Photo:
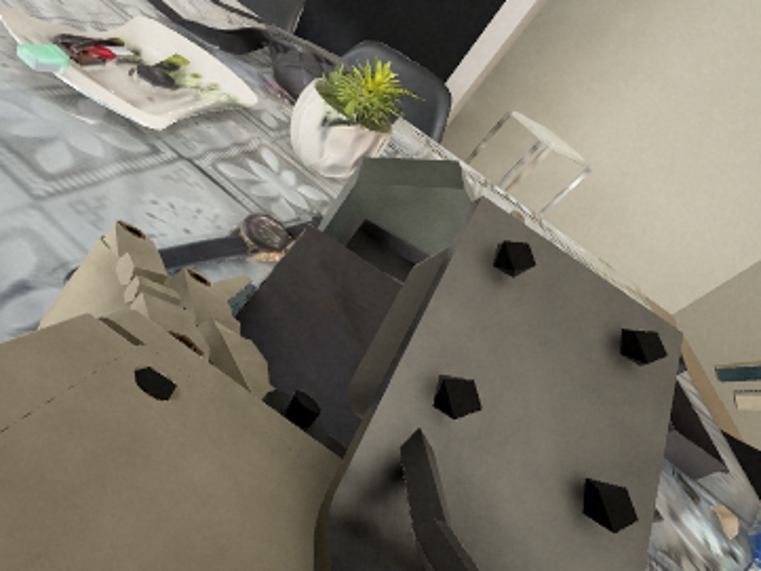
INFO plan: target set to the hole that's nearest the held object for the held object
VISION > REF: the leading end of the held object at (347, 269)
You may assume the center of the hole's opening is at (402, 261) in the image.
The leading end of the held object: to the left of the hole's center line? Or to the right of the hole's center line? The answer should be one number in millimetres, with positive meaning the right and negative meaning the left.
-31.2
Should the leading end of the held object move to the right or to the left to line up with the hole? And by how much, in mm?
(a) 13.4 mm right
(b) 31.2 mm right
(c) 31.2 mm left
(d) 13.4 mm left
b
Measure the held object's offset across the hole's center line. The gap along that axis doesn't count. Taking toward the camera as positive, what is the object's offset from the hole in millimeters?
8.3 mm
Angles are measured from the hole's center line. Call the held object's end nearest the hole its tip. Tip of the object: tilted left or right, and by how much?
Right by 3°
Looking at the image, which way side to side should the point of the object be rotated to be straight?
Left
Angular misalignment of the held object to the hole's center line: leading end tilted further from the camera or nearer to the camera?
Further
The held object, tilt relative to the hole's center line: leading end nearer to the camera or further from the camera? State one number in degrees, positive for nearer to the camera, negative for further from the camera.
-12
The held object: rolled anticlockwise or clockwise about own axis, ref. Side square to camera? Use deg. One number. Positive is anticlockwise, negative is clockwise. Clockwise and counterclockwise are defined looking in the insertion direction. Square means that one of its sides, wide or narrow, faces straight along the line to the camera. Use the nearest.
-12
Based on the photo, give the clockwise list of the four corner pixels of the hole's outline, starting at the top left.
(365, 218), (463, 276), (436, 301), (343, 248)
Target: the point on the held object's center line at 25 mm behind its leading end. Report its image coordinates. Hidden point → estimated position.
(339, 289)
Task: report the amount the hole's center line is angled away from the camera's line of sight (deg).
35°
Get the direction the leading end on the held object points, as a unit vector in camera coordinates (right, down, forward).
[0.26, -0.28, 0.92]
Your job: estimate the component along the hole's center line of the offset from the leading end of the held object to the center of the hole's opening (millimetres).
27.4 mm
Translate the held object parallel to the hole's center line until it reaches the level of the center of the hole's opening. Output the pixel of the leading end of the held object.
(353, 243)
